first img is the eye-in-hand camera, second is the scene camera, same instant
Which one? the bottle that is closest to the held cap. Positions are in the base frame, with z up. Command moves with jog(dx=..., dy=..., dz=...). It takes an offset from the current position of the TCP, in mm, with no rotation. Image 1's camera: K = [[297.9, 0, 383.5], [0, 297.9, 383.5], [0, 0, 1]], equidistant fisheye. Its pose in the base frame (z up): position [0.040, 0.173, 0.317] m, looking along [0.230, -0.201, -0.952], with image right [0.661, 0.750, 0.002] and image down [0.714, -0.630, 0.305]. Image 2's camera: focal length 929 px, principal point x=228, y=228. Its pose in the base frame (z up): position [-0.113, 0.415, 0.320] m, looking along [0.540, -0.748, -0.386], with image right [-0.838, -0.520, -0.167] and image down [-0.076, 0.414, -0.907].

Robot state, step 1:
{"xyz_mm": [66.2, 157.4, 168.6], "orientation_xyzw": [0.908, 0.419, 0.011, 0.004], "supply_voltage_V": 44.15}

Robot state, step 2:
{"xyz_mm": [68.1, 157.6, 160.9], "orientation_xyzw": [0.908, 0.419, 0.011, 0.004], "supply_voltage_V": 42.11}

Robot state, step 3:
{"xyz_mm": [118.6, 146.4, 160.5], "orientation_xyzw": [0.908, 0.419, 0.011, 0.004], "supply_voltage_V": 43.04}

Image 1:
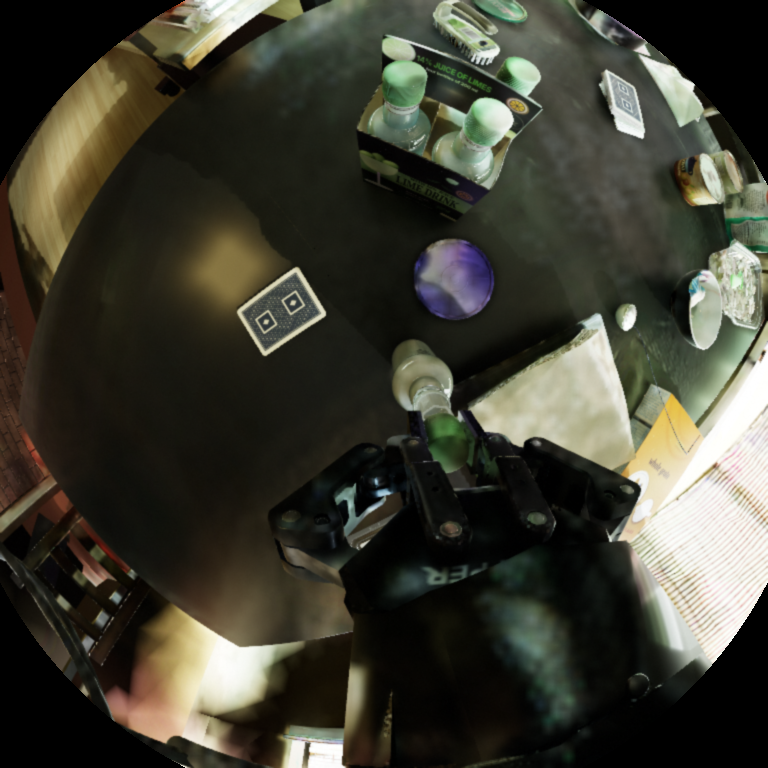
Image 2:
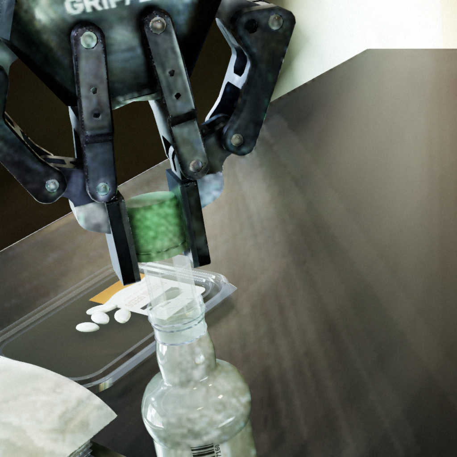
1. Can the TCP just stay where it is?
jog(dx=0.0, dy=0.0, dz=0.0)
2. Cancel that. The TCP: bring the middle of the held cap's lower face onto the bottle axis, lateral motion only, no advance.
jog(dx=-4.3, dy=2.0, dz=0.0)
